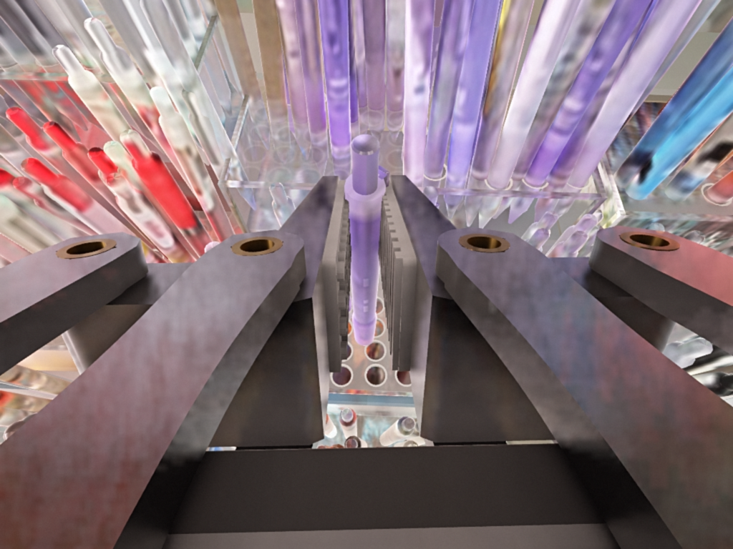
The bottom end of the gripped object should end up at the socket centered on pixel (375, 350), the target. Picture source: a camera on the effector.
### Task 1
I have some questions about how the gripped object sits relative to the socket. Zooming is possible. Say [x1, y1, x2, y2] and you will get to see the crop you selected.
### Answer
[320, 300, 420, 400]
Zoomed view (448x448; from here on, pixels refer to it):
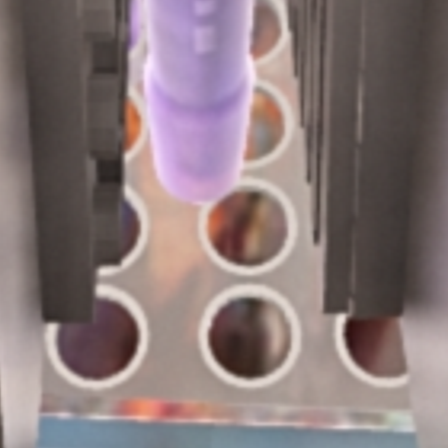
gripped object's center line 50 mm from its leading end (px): (199, 54)
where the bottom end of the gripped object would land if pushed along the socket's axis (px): (197, 245)
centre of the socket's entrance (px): (247, 225)
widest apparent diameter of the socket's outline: 84 px
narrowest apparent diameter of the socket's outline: 81 px
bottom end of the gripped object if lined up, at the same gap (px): (253, 177)

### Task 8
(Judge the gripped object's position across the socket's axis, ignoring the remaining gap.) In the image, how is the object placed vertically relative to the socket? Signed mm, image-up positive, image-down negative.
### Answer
-2.8 mm
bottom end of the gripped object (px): (198, 199)
